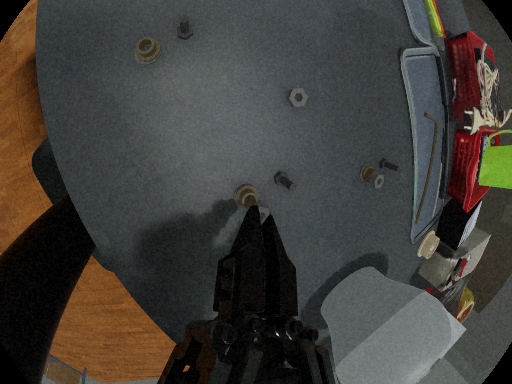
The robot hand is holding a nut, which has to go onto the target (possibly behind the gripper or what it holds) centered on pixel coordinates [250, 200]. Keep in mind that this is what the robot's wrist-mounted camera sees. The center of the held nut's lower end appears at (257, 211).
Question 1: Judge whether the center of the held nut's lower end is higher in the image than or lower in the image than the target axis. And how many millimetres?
6.7 mm lower
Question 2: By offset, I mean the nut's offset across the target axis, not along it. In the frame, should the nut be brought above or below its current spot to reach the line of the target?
Above
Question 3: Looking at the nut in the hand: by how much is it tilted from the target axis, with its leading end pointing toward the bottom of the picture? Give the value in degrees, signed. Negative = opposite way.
-3.9
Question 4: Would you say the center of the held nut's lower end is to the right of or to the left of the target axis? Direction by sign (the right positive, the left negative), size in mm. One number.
3.9
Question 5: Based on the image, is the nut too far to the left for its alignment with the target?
No
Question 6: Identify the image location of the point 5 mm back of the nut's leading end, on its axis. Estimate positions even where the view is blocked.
(260, 215)
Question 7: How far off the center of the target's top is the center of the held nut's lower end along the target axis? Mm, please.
2.8 mm
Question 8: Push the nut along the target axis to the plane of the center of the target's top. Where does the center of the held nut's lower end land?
(256, 209)
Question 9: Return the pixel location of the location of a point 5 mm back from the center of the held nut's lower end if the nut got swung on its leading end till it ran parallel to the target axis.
(260, 215)
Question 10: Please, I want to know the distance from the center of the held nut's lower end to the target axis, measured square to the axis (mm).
7.7
